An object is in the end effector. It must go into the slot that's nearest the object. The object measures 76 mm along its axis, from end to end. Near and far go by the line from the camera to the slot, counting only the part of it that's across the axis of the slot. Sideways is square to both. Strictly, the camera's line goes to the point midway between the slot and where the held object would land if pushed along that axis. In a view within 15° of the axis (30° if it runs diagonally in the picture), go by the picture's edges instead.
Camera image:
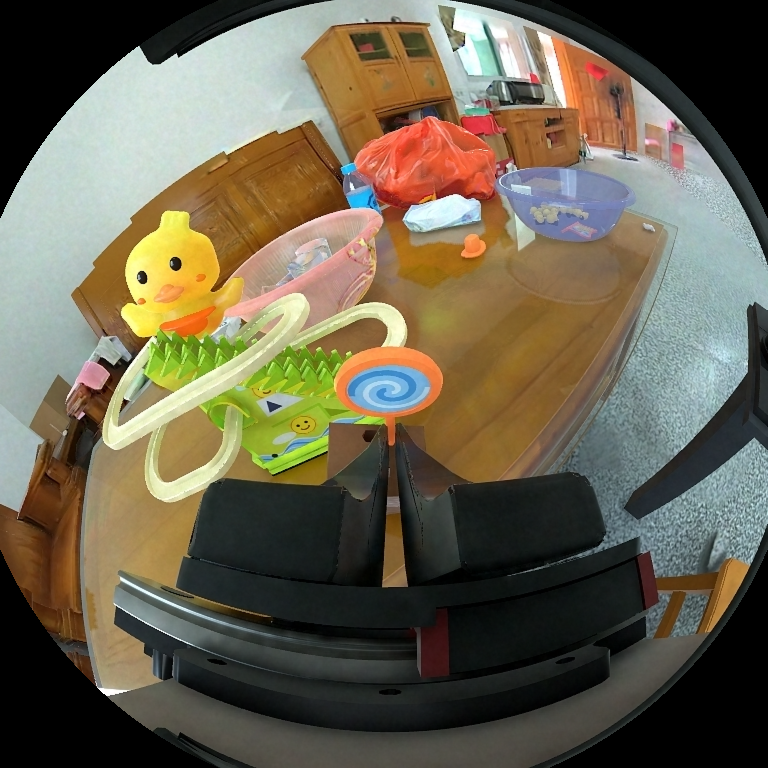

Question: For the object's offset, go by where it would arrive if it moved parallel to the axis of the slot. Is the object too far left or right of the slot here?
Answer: right
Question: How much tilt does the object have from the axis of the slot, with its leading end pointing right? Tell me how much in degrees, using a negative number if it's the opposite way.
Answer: +12
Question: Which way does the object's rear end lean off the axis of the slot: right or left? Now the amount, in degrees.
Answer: 12 deg left
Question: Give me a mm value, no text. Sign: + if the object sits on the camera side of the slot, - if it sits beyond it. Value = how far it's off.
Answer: 2.4
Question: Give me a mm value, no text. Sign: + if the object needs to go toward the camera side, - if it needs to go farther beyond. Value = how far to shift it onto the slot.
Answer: -2.4
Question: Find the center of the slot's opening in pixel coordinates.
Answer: (383, 436)
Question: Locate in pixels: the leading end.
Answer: (390, 442)
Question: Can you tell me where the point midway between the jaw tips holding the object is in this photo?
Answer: (391, 420)
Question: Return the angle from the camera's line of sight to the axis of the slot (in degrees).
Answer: 23
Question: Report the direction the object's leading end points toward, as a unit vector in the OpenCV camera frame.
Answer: [0.04, 0.58, 0.81]
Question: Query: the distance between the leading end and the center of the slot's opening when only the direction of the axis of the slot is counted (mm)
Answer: 2.7
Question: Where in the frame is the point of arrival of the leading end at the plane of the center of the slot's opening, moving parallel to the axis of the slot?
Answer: (389, 444)
